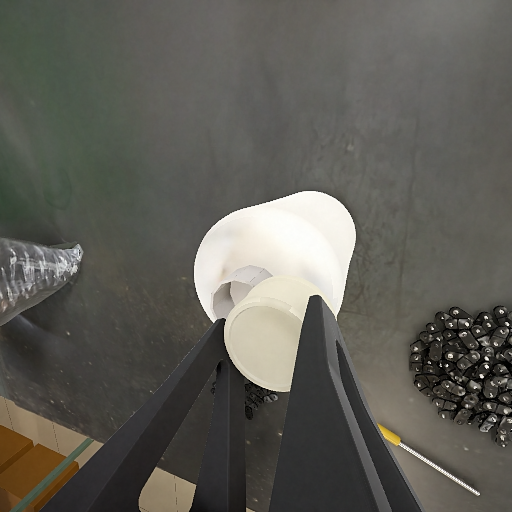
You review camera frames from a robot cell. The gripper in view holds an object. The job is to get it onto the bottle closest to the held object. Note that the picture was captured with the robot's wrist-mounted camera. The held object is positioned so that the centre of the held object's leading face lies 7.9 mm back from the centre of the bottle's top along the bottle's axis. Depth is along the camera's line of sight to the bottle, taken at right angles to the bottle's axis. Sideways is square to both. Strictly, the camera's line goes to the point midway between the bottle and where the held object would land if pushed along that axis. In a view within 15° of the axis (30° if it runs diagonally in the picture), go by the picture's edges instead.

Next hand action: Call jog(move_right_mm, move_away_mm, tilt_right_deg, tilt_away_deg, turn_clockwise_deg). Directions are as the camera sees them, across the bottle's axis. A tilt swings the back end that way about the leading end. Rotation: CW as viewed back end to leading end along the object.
jog(-21.0, 17.8, 4, 1, 0)
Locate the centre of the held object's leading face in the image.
(289, 318)
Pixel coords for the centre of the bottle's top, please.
(238, 308)
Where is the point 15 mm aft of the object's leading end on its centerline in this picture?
(277, 334)
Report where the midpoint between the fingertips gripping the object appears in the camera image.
(271, 316)
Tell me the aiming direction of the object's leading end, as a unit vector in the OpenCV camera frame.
[0.40, -0.21, 0.89]
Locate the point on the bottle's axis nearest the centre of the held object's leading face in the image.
(232, 316)
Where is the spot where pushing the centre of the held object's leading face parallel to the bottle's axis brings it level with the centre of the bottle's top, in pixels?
(293, 310)
